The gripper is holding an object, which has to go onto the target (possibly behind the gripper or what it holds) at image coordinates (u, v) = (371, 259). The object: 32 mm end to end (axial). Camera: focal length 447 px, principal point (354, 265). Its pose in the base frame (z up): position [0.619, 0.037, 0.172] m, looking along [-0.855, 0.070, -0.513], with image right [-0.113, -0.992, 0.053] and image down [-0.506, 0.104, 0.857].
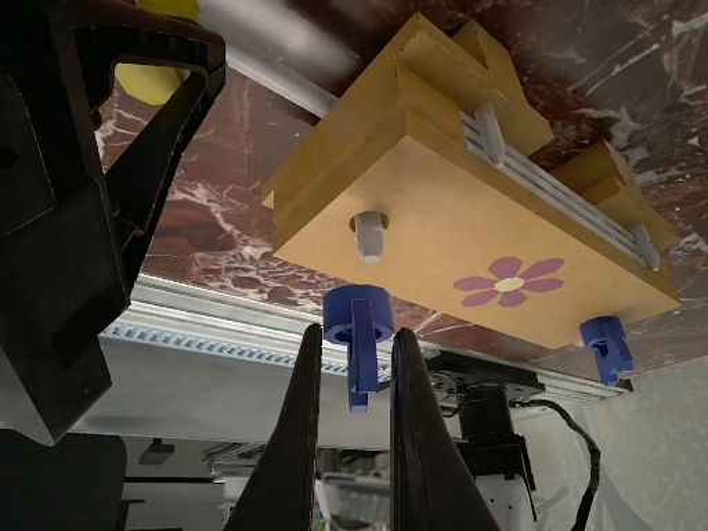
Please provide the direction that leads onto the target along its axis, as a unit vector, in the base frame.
[0.00, 0.00, -1.00]

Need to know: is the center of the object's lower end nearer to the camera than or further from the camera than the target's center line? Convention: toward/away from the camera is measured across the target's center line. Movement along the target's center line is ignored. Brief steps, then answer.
Leading end at (356, 297), target at (371, 259)
Gap along the axis ≈ 16.2 mm
Pushed straight on, it lands at (353, 253)
Its miss has a component of 6.8 px nearer to the camera
Scale that way ≈ 1.59 px/mm
Offset = 6.8 / 1.59 = 4.3 mm
Answer: nearer

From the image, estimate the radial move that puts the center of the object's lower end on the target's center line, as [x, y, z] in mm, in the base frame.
[-4.6, -5.5, 0.0]

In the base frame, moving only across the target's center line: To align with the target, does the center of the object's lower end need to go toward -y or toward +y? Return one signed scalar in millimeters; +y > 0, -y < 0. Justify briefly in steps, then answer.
Move to the right ≈ 5.7 mm, along [-0.06, -1.00, 0.00]
Move further from the camera ≈ 4.3 mm, along [-1.00, 0.06, 0.00]
y: 5.7 × -1.0 + 4.3 × 0.06 = -5.4 mm
Answer: -5.4

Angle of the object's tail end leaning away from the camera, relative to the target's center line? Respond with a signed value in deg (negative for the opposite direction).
3

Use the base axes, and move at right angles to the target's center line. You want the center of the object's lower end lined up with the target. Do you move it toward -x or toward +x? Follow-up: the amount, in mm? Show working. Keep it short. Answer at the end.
Move to the right ≈ 5.7 mm, along [-0.06, -1.00, 0.00]
Move further from the camera ≈ 4.3 mm, along [-1.00, 0.06, 0.00]
x: 5.7 × -0.06 + 4.3 × -1.0 = -4.6 mm
Answer: -x, 4.6 mm

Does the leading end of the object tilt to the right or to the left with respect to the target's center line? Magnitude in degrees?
0 degrees

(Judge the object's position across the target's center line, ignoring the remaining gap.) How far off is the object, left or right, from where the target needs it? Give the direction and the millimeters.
5.7 mm left
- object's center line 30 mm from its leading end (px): (361, 396)
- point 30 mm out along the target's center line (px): (378, 343)
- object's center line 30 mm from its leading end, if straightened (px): (362, 394)
